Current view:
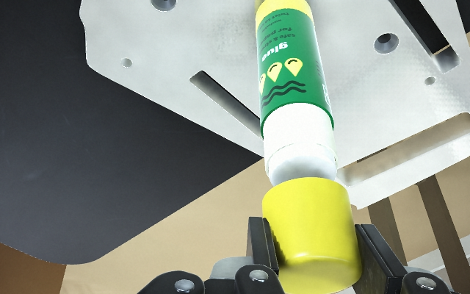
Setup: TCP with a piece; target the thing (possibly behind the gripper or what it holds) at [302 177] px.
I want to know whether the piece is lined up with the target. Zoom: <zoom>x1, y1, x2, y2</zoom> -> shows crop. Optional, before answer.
<zoom>190, 104, 380, 294</zoom>
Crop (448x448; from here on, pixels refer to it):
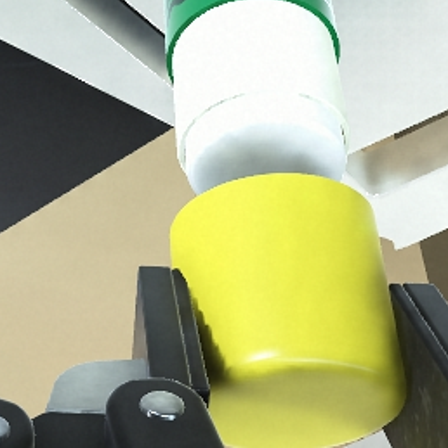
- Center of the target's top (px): (266, 173)
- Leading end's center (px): (271, 230)
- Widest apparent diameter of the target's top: 160 px
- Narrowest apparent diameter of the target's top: 102 px
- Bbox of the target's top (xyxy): [187, 119, 347, 222]
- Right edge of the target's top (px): (348, 164)
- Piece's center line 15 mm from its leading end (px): (282, 318)
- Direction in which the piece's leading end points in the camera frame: [-0.01, -0.78, 0.63]
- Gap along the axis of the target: 6.9 mm
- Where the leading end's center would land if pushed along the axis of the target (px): (267, 195)
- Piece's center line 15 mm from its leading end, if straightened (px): (281, 313)
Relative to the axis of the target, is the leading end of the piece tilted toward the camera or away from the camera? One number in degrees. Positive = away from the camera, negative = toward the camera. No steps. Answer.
-5
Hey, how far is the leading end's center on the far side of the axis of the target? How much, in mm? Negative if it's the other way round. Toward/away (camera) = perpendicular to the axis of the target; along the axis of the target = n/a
5.5
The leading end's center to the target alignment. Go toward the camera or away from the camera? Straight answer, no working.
Toward
